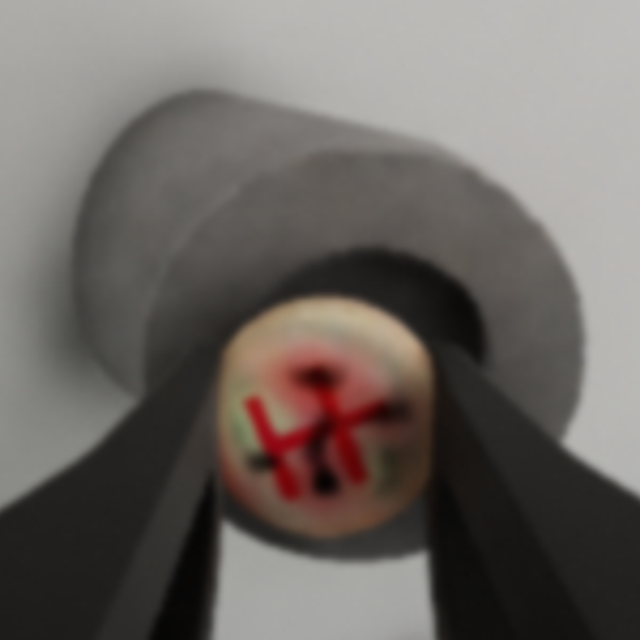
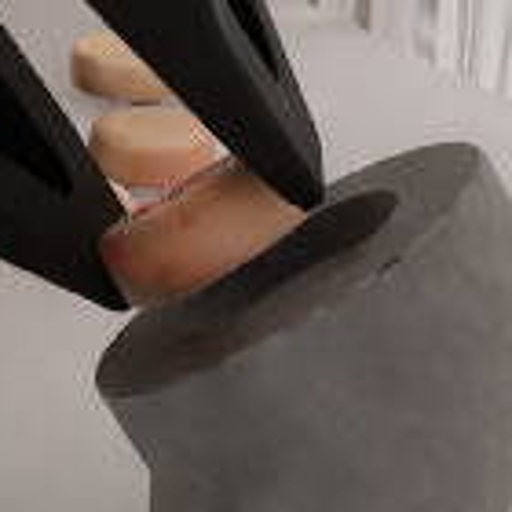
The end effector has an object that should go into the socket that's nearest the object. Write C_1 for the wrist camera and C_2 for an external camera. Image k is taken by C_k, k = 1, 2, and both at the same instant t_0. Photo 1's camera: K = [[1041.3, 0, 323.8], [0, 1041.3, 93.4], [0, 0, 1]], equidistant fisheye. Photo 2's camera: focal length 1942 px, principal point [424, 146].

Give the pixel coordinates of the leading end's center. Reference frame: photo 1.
[324, 403]
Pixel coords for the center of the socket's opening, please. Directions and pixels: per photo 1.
[366, 371]
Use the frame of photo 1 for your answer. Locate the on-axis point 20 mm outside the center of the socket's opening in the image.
[380, 442]
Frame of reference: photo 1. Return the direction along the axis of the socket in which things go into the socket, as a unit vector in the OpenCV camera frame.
[-0.03, -0.11, 0.99]
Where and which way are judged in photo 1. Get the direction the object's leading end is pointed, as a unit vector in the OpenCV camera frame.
[-0.01, 0.00, 1.00]
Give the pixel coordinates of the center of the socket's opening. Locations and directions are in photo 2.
[287, 259]
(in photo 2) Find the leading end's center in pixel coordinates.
[230, 257]
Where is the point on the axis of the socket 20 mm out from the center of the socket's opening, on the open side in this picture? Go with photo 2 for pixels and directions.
[202, 120]
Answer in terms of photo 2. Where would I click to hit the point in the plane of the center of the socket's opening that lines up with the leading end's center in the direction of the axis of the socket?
[247, 285]
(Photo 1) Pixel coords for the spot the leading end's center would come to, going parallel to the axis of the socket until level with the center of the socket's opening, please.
[323, 390]
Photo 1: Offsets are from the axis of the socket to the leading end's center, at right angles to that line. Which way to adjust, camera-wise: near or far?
Near.
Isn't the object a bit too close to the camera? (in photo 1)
No
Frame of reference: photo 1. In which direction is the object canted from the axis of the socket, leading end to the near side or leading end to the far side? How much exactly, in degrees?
6° to the far side
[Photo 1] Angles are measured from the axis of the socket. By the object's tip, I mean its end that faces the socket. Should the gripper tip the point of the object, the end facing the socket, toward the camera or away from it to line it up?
Toward the camera
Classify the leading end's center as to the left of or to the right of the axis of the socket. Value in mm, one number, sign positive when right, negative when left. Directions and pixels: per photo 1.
-5.5
